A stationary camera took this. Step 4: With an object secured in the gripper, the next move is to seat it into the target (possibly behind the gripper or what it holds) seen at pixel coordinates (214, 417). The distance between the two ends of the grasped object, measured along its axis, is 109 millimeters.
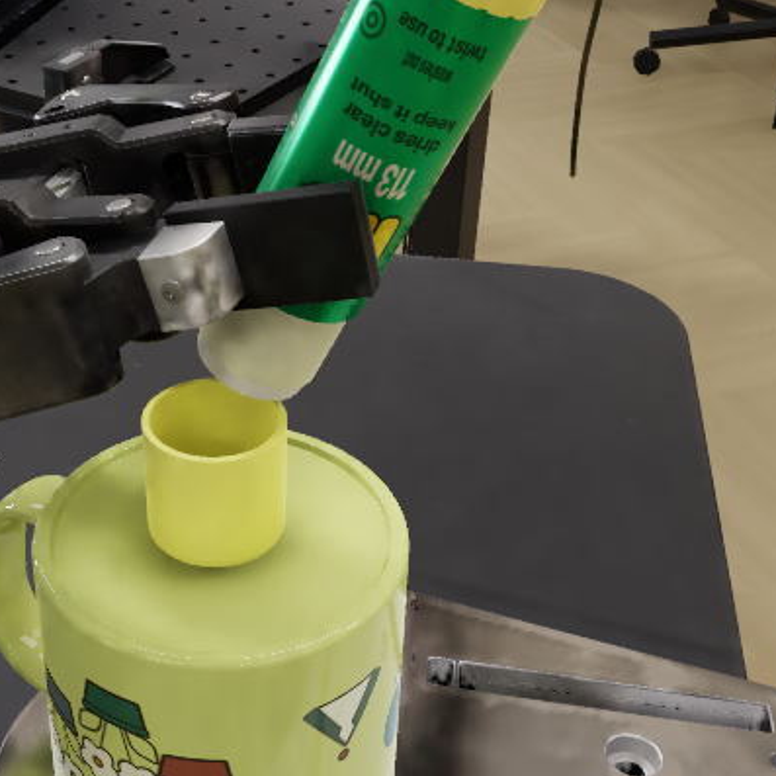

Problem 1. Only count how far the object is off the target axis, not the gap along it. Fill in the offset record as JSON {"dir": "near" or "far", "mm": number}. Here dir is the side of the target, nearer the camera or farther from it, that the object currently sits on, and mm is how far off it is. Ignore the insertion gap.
{"dir": "far", "mm": 9.6}

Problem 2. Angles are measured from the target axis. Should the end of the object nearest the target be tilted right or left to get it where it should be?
right

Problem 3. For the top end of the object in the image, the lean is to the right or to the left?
right

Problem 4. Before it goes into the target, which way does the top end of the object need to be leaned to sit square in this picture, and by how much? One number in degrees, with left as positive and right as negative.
23°

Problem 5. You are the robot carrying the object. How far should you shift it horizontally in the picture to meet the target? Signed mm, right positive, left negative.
-7.7 mm

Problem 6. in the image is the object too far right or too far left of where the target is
too far right

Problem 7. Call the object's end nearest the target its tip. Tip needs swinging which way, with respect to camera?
Toward the camera.

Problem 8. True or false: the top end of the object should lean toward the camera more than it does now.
False
